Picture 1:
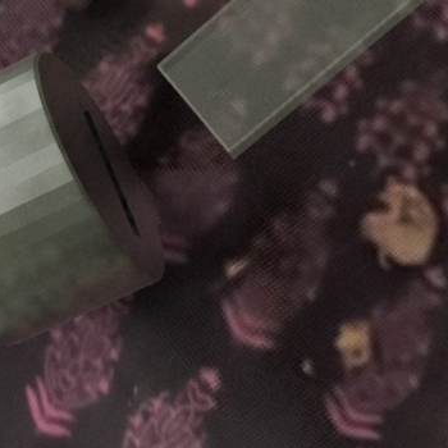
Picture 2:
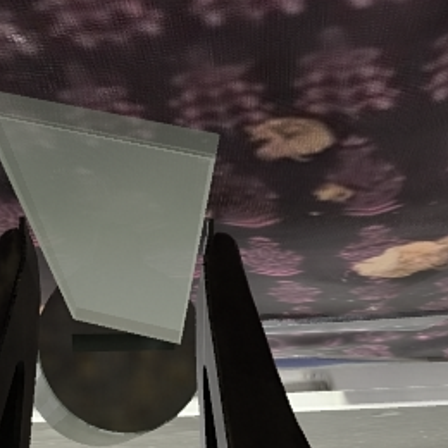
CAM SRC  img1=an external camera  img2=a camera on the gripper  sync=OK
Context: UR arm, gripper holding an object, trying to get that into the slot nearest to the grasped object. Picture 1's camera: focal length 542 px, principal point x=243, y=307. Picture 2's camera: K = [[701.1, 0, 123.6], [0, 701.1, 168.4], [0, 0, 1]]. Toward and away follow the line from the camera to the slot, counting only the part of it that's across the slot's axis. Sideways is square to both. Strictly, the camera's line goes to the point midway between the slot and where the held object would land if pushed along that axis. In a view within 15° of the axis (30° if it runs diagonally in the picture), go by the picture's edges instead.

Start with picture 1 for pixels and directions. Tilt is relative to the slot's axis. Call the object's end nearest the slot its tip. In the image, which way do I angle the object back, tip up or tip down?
Tip up

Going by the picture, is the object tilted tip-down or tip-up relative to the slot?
tip-down

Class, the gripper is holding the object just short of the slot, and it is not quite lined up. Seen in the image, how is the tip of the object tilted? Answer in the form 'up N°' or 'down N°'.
down 14°

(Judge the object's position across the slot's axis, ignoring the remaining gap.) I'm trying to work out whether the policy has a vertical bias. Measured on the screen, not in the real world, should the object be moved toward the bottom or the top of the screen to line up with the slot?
Bottom

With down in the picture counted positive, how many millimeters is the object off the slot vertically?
-3 mm
